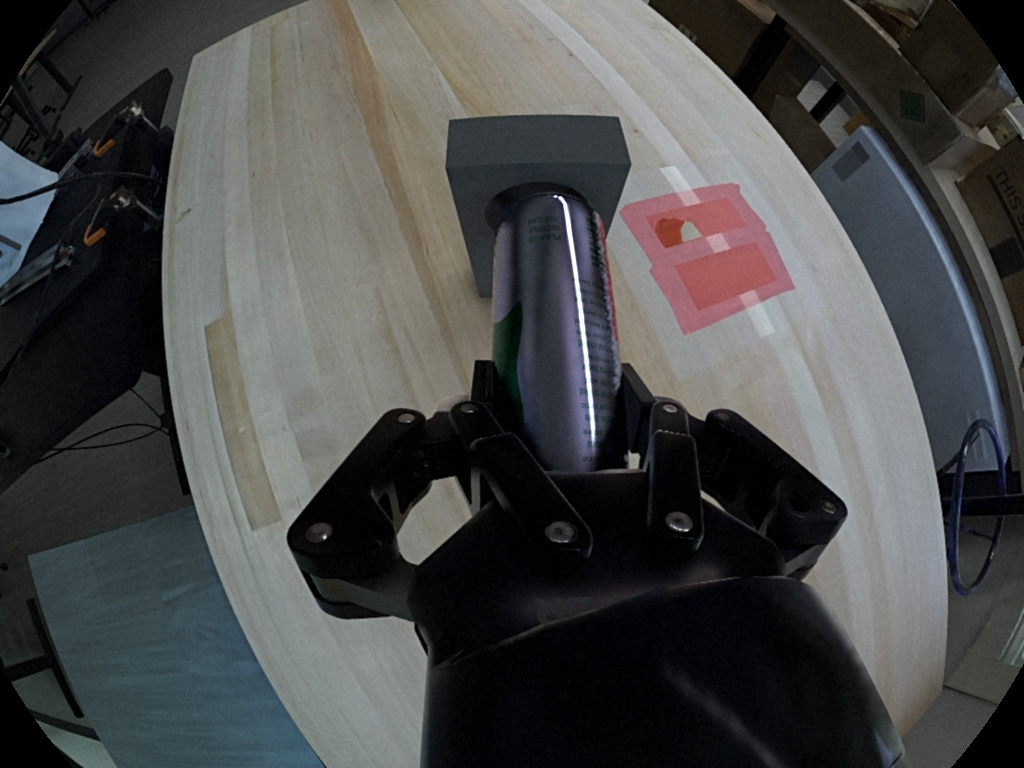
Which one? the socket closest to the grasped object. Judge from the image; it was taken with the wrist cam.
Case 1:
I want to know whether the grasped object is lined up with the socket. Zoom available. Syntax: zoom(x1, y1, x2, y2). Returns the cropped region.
zoom(290, 170, 740, 620)
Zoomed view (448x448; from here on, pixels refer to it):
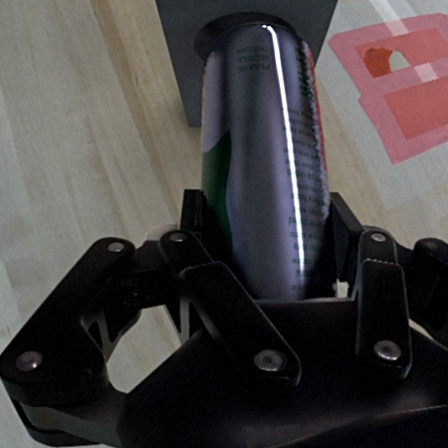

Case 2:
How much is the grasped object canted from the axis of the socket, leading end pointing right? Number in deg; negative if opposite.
1

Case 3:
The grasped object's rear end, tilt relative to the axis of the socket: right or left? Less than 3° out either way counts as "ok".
ok

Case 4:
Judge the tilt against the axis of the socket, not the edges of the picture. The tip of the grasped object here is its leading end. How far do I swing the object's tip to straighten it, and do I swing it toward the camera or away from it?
9°, toward the camera

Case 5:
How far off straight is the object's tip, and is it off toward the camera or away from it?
9°, away from the camera

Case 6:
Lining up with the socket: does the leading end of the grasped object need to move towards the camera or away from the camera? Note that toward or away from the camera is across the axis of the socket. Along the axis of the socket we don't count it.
Away

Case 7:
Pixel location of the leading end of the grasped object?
x=257, y=52

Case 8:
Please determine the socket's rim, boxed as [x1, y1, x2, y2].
[193, 11, 298, 70]

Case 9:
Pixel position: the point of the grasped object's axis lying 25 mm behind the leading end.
x=259, y=92

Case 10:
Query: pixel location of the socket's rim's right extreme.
x=298, y=41

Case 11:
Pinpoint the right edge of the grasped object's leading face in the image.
x=303, y=50

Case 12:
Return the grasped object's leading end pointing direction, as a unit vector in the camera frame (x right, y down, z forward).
[0.00, -0.94, 0.33]

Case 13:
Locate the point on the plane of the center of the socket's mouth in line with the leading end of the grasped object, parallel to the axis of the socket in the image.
x=255, y=35
